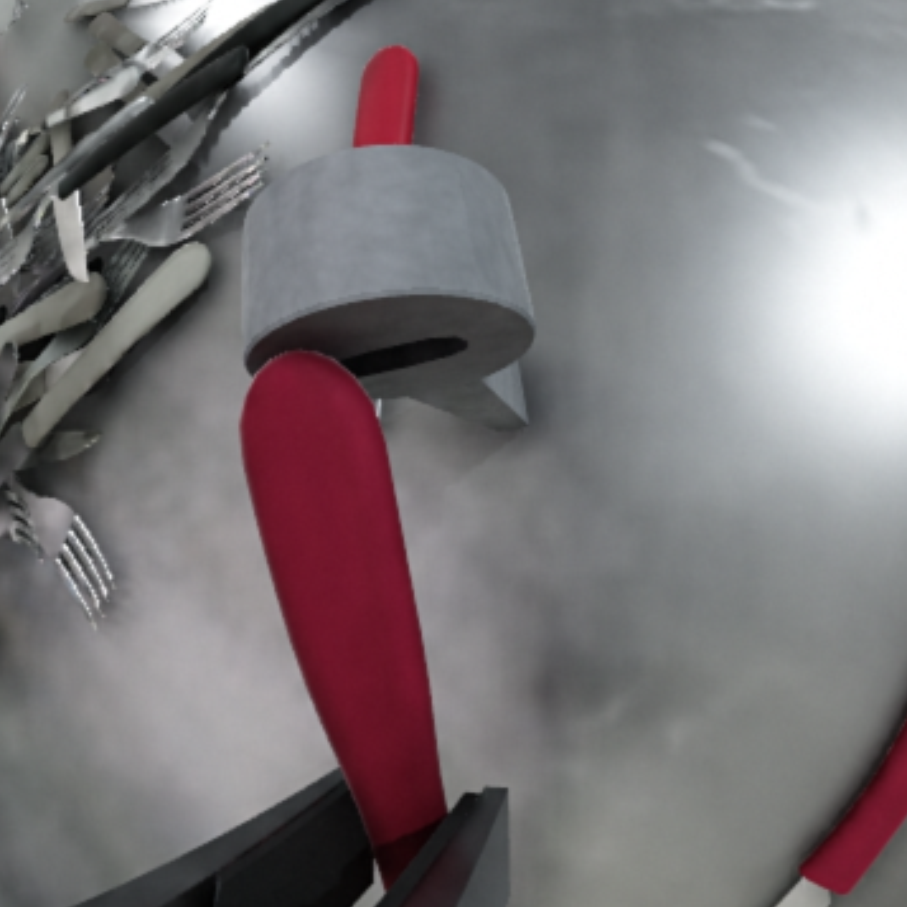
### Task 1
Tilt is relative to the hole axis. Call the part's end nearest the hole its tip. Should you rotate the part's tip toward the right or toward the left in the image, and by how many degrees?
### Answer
Toward the right, 5°
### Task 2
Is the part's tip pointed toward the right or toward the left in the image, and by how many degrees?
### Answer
Toward the left, 5°
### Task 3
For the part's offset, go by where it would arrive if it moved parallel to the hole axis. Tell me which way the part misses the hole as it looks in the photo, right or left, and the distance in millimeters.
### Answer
Left, 12.8 millimeters
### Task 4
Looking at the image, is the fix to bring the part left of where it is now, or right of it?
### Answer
The fix is to bring it right.
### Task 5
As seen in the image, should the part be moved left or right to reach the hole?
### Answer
Right
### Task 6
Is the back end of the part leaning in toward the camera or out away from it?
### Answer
away
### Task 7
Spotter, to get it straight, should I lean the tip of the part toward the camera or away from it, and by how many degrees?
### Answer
Away from the camera, 21°
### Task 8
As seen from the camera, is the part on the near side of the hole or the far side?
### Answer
near
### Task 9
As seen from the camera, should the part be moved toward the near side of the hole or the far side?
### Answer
far
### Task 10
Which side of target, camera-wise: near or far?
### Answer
Near.
